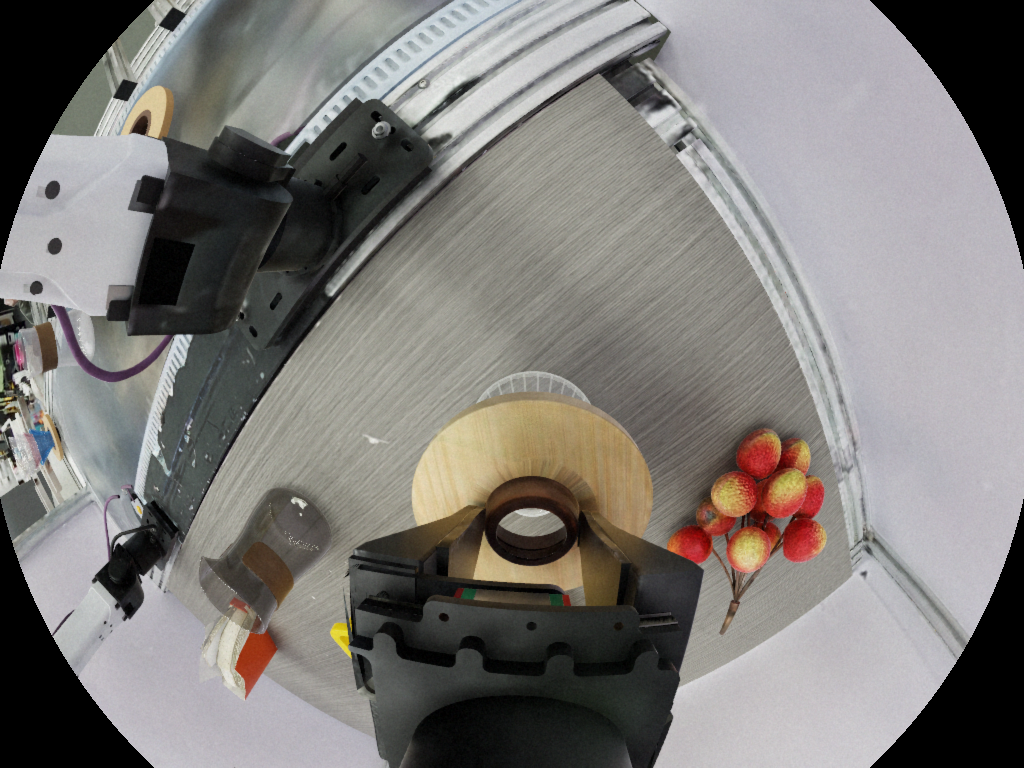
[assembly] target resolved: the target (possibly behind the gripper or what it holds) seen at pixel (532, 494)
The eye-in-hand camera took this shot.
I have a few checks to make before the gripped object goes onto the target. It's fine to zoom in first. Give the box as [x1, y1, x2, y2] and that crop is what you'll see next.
[330, 340, 720, 730]
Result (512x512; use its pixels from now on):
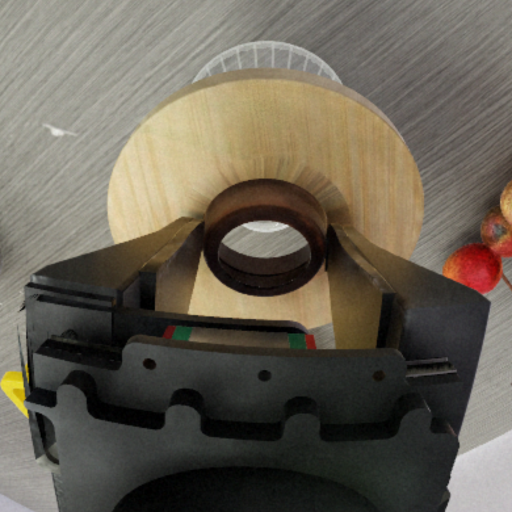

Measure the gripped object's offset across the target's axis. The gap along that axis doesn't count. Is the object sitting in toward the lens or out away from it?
in

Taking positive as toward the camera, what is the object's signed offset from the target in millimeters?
+4 mm

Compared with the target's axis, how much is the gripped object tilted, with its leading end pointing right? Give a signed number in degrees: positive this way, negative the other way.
1

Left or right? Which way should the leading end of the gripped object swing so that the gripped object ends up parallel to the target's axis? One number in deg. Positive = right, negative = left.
-1

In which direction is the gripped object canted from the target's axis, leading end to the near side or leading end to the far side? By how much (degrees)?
1° to the far side

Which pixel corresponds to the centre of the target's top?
(266, 202)

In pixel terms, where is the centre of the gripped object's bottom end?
(265, 212)

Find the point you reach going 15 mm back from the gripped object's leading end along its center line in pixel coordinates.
(264, 235)

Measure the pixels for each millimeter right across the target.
2.4

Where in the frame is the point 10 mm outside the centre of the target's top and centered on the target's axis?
(266, 216)

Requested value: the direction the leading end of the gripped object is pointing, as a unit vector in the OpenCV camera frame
[0.06, -0.29, 0.96]

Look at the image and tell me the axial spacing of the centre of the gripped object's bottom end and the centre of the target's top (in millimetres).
13

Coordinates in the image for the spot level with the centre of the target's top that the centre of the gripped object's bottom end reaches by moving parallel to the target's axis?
(265, 194)

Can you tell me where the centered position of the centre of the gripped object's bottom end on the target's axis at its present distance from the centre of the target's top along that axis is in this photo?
(266, 220)
